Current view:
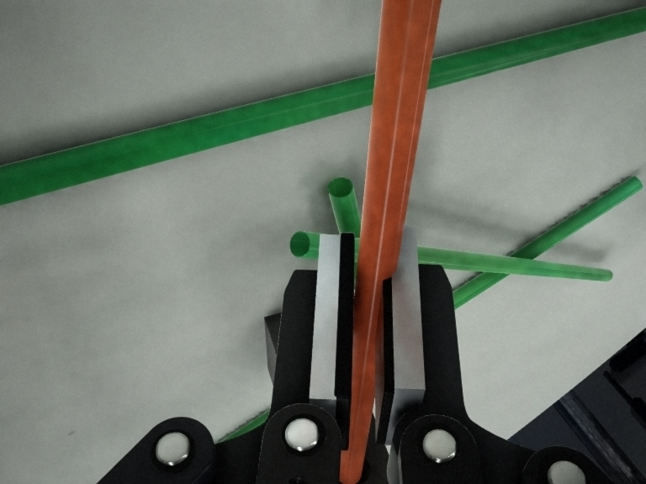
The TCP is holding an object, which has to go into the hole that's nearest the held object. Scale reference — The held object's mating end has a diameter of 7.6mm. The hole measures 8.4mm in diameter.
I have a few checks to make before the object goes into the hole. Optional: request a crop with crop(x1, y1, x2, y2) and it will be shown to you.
crop(300, 384, 400, 484)
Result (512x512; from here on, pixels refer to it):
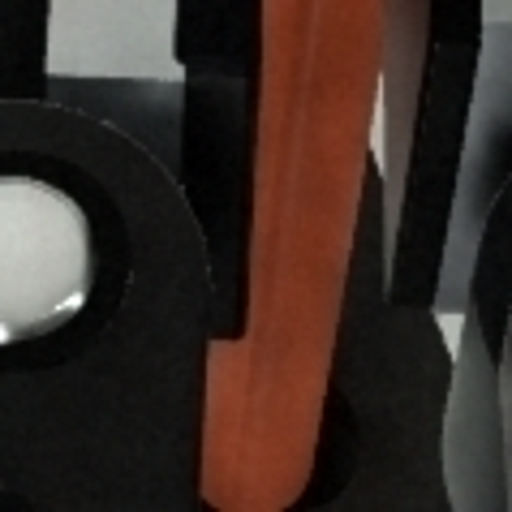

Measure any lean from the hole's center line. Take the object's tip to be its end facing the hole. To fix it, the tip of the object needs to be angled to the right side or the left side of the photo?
It needs to be angled to the left side.

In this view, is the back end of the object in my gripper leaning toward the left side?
Yes

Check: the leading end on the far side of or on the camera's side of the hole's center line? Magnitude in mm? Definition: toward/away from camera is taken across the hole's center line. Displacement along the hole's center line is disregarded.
1.7 mm to the camera's side

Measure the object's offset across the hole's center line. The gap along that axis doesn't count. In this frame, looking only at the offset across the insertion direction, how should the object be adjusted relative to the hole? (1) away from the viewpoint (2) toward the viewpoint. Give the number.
1

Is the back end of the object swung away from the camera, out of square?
Yes

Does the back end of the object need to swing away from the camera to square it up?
No

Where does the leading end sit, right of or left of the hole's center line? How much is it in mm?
2.1 mm left

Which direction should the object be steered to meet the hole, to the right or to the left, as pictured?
It should be steered to the right.
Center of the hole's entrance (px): (290, 439)
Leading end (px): (248, 454)
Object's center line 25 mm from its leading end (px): (273, 266)
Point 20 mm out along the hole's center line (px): (318, 329)
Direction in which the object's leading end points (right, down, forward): [-0.02, 0.65, 0.76]

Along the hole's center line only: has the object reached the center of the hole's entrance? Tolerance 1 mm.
Yes
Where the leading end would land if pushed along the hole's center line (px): (248, 458)
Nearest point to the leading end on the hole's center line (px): (291, 435)
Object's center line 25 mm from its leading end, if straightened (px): (281, 314)
